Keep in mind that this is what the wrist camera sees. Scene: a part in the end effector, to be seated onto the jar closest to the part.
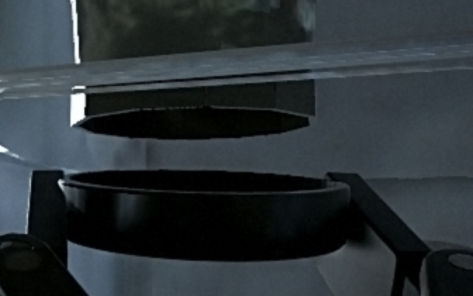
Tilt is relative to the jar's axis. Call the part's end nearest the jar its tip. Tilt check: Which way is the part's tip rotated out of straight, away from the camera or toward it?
The tip is rotated 8° toward the camera.
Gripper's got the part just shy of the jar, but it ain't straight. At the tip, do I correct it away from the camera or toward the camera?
Away
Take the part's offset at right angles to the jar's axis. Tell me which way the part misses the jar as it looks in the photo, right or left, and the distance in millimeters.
Right, 1.2 millimeters
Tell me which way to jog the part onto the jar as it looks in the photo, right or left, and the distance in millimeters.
Left, 1.2 millimeters
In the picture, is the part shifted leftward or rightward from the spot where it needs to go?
It's shifted rightward.
